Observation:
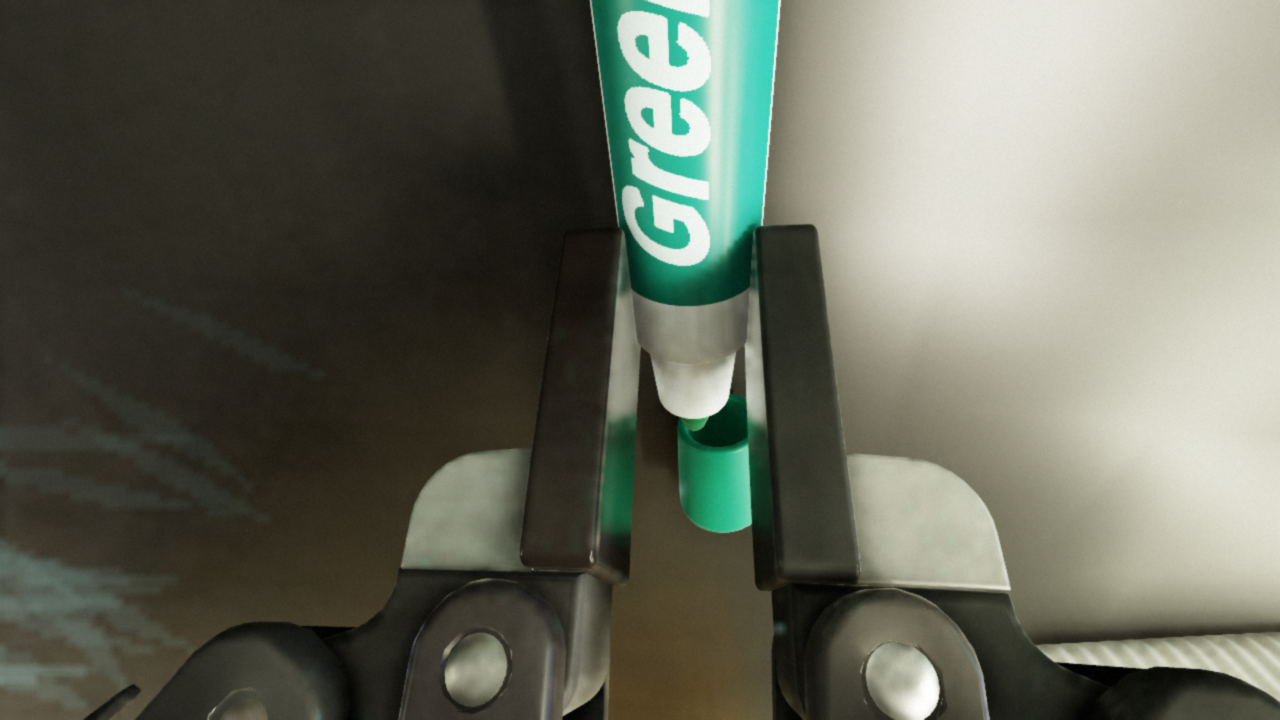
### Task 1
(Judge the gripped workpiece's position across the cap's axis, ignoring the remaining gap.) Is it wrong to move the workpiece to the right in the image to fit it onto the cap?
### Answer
No
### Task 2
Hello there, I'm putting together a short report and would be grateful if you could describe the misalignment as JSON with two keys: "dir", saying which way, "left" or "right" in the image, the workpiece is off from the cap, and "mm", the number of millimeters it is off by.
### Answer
{"dir": "left", "mm": 4.5}
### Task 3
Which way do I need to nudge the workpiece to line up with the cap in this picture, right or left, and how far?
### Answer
Right, 4.5 mm
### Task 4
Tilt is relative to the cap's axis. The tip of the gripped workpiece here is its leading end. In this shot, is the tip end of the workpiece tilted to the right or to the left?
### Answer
It's tilted to the left.
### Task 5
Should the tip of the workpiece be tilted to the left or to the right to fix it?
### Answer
The tip should be tilted to the right.
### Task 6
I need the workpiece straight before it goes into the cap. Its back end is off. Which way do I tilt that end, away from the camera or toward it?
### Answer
Away from the camera.
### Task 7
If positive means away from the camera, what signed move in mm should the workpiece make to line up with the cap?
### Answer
+8.4 mm
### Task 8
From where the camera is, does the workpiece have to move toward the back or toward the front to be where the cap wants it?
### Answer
back
